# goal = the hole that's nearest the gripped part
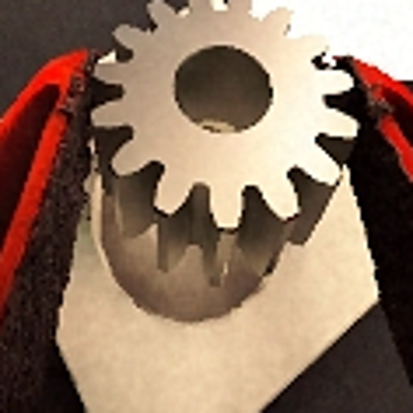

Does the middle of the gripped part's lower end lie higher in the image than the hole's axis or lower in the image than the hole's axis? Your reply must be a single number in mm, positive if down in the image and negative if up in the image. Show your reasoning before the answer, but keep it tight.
Lower end at [212, 158], hole at [189, 203]
Gap along the axis ≈ 27.9 mm
Pushed straight in, it lands at [206, 187]
Its miss has a component of 15.6 px up in the image
Scale that way ≈ 4.71 px/mm
Offset = 15.6 / 4.71 = 3.3 mm
=> -3.3
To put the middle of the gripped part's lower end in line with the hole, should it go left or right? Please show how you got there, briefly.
Lower end at [212, 158], hole at [189, 203]
Gap along the axis ≈ 27.9 mm
Pushed straight in, it lands at [206, 187]
Its miss has a component of 16.6 px right
Scale that way ≈ 4.32 px/mm
Offset = 16.6 / 4.32 = 3.8 mm
=> left
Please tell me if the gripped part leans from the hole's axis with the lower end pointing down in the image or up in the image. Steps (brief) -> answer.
Lower end at [212, 158]
20 mm back along its center line: [220, 103]
If it were straight, that would be at [220, 127]
The difference has a component of 24.7 px up in the image
At about 6.18 px/mm, that's 24.7 / 6.18 = 4.0 mm
Its back end leans asin(4.0 / 20) = 12° that way, so its lower end points down in the image
=> down
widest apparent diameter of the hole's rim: 217 px
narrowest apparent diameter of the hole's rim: 195 px
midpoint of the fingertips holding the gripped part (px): [215, 99]
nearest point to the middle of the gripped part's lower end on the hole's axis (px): [192, 177]
